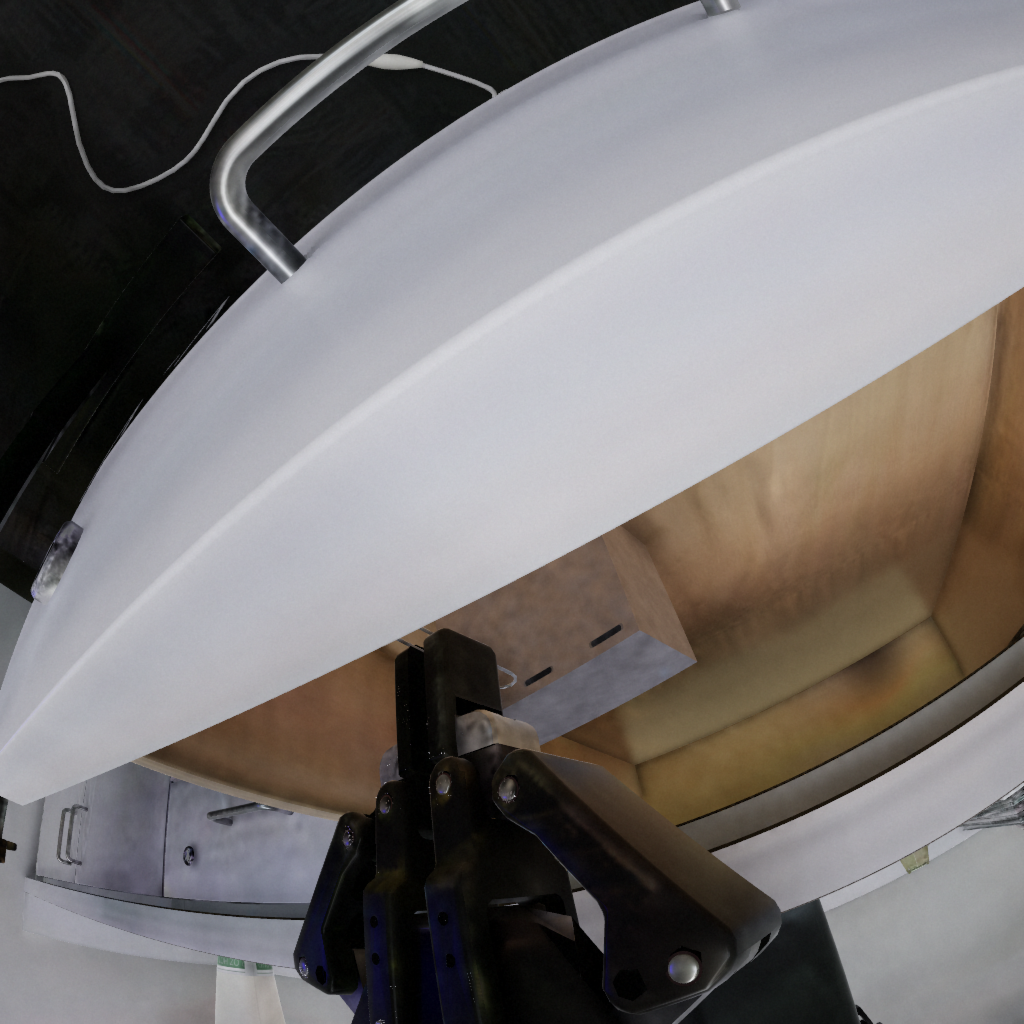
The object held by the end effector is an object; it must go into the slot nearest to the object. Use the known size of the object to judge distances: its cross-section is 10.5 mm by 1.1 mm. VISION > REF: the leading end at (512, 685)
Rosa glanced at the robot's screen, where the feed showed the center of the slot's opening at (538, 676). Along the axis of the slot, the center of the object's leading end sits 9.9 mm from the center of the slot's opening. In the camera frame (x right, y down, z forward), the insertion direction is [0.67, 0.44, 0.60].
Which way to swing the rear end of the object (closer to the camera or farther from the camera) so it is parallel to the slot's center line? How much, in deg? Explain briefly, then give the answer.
If it were straight, the object would be seen about 45° from end-on
It's seen about 48° from end-on
Its rear end leans 48 - 45 = 3° farther from the camera, so its leading end points closer to the camera
Answer: Closer, 3°

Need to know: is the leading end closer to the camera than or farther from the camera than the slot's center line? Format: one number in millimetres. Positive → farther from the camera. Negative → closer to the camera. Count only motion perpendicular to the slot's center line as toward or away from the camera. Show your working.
Leading end at (512, 685), slot at (538, 676)
Gap along the axis ≈ 9.9 mm
Pushed straight in, it lands at (532, 691)
Its miss has a component of 0.8 px farther from the camera
Scale that way ≈ 2.22 px/mm
Offset = 0.8 / 2.22 = 0.4 mm
Answer: 0.4

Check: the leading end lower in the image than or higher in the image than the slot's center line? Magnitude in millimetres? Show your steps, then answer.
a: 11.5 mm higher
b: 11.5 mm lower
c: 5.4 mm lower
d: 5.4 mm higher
Leading end at (512, 685), slot at (538, 676)
Gap along the axis ≈ 9.9 mm
Pushed straight in, it lands at (532, 691)
Its miss has a component of 16.2 px down in the image
Scale that way ≈ 2.98 px/mm
Offset = 16.2 / 2.98 = 5.4 mm
Answer: c

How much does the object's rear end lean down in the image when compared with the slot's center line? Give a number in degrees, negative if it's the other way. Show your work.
Leading end at (512, 685)
30 mm back along its center line: (440, 651)
If it were straight, that would be at (440, 661)
The difference has a component of 9.4 px up in the image
At about 3.49 px/mm, that's 9.4 / 3.49 = 2.7 mm
Its rear end leans asin(2.7 / 30) = 5° that way, so its leading end points down in the image
Answer: -5

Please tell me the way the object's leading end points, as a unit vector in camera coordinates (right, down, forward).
[0.68, 0.52, 0.52]

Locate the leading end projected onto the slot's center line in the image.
(518, 669)
